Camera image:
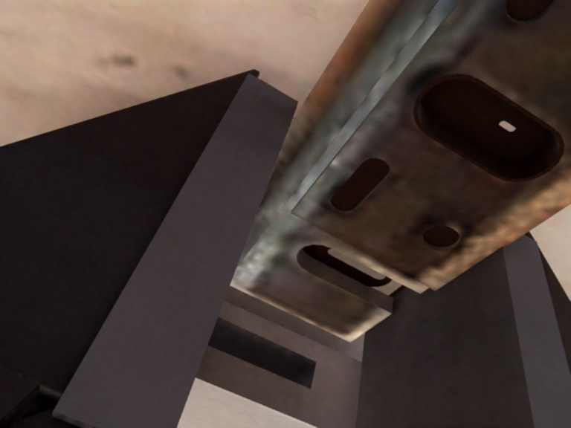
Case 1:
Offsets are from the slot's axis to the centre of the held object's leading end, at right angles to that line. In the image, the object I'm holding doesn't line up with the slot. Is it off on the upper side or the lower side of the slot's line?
upper
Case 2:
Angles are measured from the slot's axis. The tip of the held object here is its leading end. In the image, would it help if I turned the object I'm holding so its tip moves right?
Yes
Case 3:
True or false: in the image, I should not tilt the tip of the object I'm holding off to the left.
True
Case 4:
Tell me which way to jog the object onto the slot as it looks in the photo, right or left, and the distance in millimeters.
Left, 1.5 millimeters
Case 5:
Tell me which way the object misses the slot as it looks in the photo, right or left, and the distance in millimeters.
Right, 1.5 millimeters
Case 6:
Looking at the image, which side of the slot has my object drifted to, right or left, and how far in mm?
Right, 1.5 mm
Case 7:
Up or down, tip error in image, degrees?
Down 2°
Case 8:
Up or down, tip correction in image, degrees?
Up 2°
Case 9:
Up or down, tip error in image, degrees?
Down 2°
